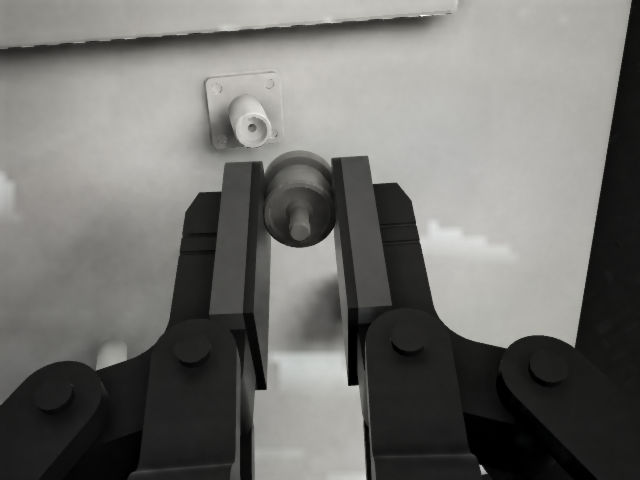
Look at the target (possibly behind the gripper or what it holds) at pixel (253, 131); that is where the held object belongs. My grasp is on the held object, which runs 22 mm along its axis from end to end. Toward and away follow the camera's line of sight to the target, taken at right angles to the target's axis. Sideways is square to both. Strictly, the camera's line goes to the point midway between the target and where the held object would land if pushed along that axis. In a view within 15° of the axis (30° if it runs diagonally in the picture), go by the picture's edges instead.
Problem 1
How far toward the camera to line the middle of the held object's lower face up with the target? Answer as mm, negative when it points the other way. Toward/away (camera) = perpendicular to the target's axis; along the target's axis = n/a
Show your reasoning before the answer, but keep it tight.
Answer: Leading end at (299, 184), target at (253, 131)
Gap along the axis ≈ 20.1 mm
Pushed straight on, it lands at (283, 151)
Its miss has a component of 30.3 px away from the camera
Scale that way ≈ 4.24 px/mm
Offset = 30.3 / 4.24 = 7.1 mm
=> 7.1
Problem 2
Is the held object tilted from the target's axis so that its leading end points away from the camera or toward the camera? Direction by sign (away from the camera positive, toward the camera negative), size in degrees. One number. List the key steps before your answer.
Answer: Leading end at (299, 184)
20 mm back along its center line: (299, 227)
If it were straight, that would be at (320, 227)
The difference has a component of 7.2 px toward the camera
At about 5.01 px/mm, that's 7.2 / 5.01 = 1.4 mm
Its back end leans asin(1.4 / 20) = 4° that way, so its leading end points away from the camera
=> 4
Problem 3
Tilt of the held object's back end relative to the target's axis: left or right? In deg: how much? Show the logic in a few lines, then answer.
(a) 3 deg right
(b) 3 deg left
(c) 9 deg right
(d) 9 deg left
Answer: Leading end at (299, 184)
20 mm back along its center line: (299, 227)
If it were straight, that would be at (320, 227)
The difference has a component of 18.9 px left
At about 5.69 px/mm, that's 18.9 / 5.69 = 3.3 mm
Its back end leans asin(3.3 / 20) = 9° that way, so its leading end points right
=> d
